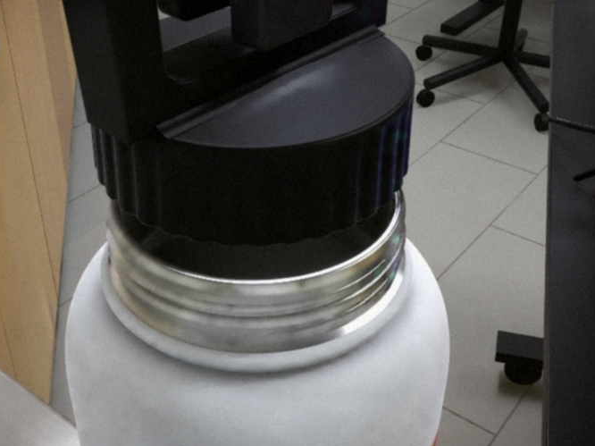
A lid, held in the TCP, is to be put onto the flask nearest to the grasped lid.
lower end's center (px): (252, 154)
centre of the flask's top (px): (256, 191)
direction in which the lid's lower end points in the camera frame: [-0.02, 0.82, 0.57]
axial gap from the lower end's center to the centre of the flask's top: 2 mm
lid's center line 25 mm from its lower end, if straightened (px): (250, 50)
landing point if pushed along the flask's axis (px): (252, 162)
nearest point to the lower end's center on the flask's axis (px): (256, 183)
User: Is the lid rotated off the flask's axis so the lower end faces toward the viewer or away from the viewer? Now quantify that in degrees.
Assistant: away, 1.4°
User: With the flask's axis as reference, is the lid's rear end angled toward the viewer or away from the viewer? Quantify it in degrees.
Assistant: toward, 1.4°
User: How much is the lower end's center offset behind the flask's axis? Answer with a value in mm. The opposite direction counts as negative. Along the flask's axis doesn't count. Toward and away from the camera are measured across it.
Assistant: +12
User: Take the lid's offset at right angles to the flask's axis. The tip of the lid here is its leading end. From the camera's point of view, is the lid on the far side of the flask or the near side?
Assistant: The far side
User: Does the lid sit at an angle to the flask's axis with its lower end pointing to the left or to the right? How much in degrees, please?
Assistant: left, 0.8°
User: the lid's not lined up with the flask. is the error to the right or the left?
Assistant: to the left
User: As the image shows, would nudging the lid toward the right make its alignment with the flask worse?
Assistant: No
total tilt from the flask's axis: 1.6°
